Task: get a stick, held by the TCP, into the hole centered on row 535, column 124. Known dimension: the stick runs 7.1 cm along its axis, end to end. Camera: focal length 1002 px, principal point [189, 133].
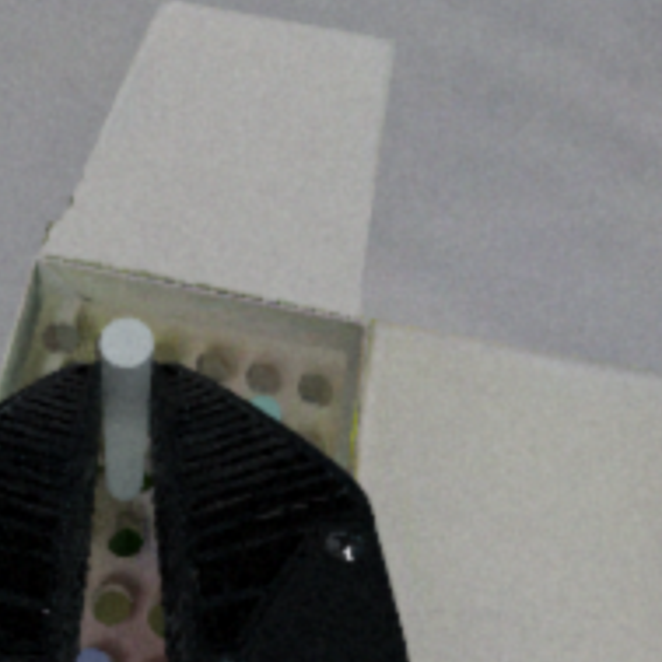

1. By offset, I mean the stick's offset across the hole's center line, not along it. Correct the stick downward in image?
Yes
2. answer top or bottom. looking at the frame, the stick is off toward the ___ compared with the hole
top
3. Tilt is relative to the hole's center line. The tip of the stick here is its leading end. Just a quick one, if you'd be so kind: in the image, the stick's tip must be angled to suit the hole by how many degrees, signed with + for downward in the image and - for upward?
-6°
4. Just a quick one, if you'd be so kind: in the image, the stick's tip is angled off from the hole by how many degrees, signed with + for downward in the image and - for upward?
+6°
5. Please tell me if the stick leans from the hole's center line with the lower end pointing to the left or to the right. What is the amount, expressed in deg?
left, 1°
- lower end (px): [124, 482]
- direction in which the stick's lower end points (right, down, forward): [-0.06, 0.60, 0.80]
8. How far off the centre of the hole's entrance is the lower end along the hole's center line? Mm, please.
Unclear from nearly end-on: about 0 to 23 mm. A side view would settle it.
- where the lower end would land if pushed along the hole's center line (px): [125, 489]
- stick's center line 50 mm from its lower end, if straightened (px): [119, 424]
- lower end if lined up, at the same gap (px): [123, 529]
